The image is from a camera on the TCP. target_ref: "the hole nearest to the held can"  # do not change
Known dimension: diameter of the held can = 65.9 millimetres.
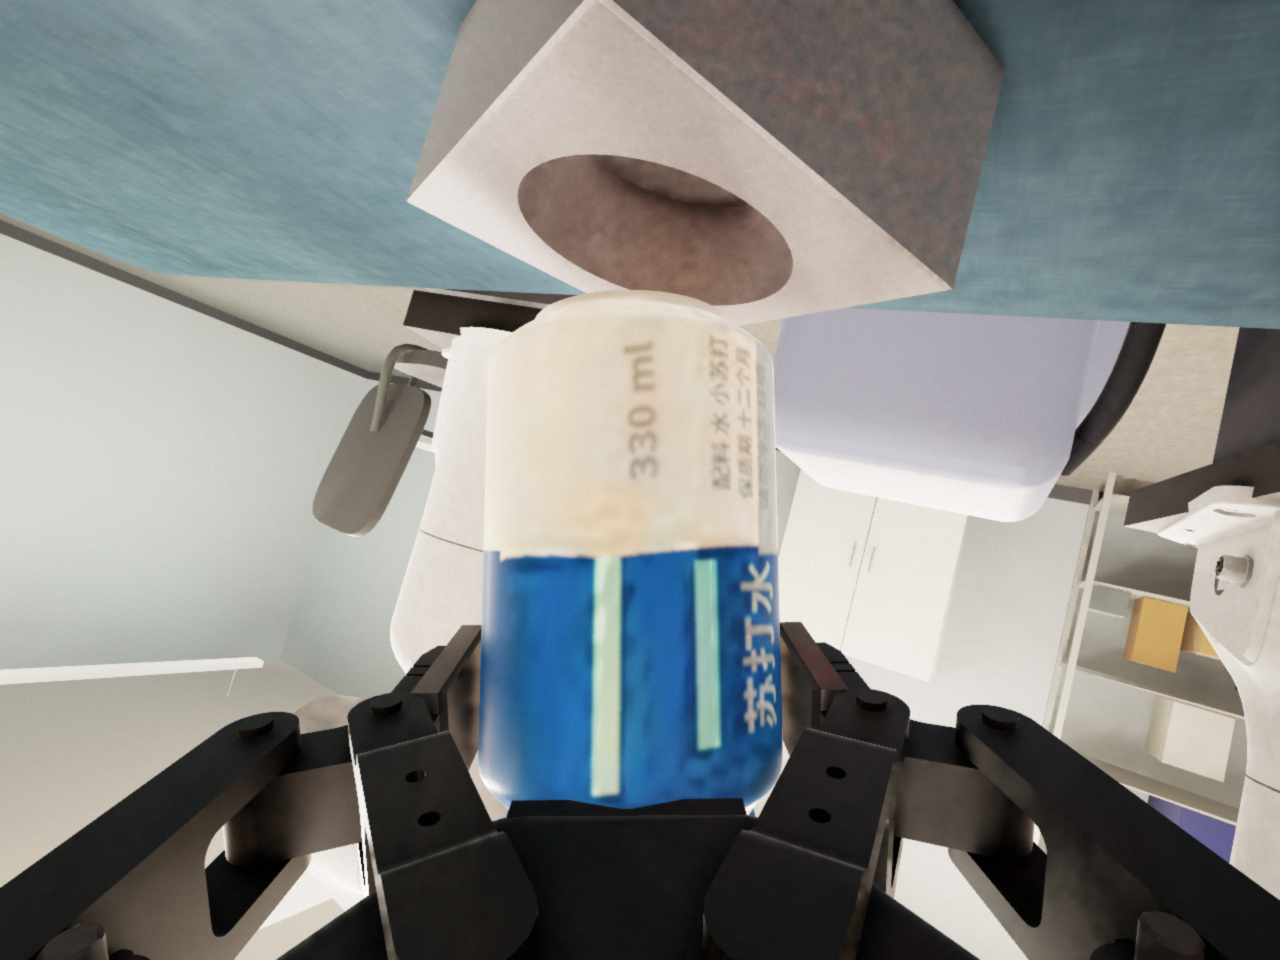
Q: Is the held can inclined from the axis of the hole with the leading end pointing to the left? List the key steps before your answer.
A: Leading end at [631, 329]
50 mm back along its center line: [631, 539]
If it were straight, that would be at [575, 531]
The difference has a component of 55.6 px to the right
At about 4.31 px/mm, that's 55.6 / 4.31 = 12.9 mm
Its rear end leans asin(12.9 / 50) = 15° that way, so its leading end points to the left
So: yes

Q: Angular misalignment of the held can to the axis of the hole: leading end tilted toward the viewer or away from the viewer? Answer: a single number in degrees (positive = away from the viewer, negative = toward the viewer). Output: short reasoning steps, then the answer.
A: If it were straight, the held can would be seen about 73° from end-on
It's seen about 70° from end-on
Its rear end leans 73 - 70 = 3° toward the viewer, so its leading end points away from the viewer
So: 3

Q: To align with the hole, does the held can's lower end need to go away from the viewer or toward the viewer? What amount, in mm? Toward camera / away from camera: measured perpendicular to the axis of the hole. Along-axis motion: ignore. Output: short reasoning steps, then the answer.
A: Leading end at [631, 329], hole at [653, 244]
Gap along the axis ≈ 21.4 mm
Pushed straight in, it lands at [654, 245]
Its miss has a component of 1.0 px away from the viewer
Scale that way ≈ 1.83 px/mm
Offset = 1.0 / 1.83 = 0.5 mm
So: toward, 0.5 mm
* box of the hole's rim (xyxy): [518, 154, 793, 305]
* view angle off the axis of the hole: 65°
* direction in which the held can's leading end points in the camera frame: [0.00, -0.99, 0.11]
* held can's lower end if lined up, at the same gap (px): [630, 328]
